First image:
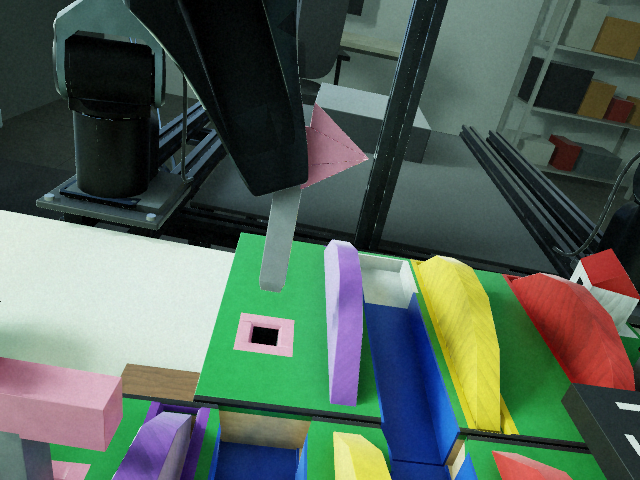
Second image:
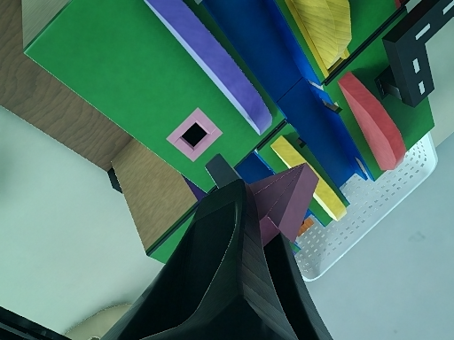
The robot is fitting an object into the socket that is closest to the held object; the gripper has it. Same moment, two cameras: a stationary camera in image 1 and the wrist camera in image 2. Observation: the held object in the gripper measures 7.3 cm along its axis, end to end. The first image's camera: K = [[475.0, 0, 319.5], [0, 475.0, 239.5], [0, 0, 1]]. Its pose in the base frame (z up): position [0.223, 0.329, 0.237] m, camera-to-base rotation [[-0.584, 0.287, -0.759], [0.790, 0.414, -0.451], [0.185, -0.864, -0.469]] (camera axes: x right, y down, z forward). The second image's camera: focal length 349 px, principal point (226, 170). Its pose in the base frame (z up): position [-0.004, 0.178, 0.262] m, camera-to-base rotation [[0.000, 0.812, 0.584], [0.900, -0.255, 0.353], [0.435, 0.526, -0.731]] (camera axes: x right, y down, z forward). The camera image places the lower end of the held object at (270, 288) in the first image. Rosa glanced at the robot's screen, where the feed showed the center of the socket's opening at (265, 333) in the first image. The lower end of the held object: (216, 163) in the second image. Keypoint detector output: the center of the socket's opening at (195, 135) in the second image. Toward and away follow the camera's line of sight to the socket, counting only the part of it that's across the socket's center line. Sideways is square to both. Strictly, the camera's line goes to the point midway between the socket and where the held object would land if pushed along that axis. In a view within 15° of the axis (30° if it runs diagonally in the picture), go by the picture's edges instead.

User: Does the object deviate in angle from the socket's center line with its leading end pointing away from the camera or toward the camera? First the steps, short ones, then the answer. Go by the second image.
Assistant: Leading end at (216, 163)
50 mm back along its center line: (251, 211)
If it were straight, that would be at (267, 227)
The difference has a component of 19.2 px toward the camera
At about 1.57 px/mm, that's 19.2 / 1.57 = 12.2 mm
Its tail end leans asin(12.2 / 50) = 14° that way, so its leading end points away from the camera
So: away
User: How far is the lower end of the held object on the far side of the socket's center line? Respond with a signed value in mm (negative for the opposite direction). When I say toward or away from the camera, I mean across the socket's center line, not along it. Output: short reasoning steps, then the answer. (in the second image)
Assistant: The second image: leading end at (216, 163), socket at (195, 135)
The first image: leading end at (270, 288), socket at (265, 333)
Let g be the gap along the axis, d the offset away from the second image's camera, and s the offset to the right in the second image
s ≈ -0.7 mm
In the second image it looks 17.3 mm out along the axis: 0.58 g + 0.81 d = 17.3
In the first image it looks 17.8 mm out along the axis: 0.76 g - 0.64 d - 0.06 s = 17.8
Solving: g = 25.8 mm, d = 2.9 mm
So: +2.9
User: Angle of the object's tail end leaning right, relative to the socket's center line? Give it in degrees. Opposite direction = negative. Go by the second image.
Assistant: -1
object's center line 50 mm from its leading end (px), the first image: (292, 163)
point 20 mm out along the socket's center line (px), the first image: (272, 296)
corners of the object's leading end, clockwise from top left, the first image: (261, 282), (281, 286), (280, 293), (259, 290)
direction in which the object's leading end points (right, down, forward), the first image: [-0.19, 0.95, 0.24]
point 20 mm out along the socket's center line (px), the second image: (209, 153)
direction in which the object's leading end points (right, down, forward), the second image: [-0.30, -0.38, 0.88]
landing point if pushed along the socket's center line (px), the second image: (197, 140)
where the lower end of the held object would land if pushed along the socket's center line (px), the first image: (262, 337)
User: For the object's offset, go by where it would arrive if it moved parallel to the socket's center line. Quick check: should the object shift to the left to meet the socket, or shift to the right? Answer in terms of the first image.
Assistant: It should shift to the right.
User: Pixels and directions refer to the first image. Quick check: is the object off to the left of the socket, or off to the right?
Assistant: It's off to the left.
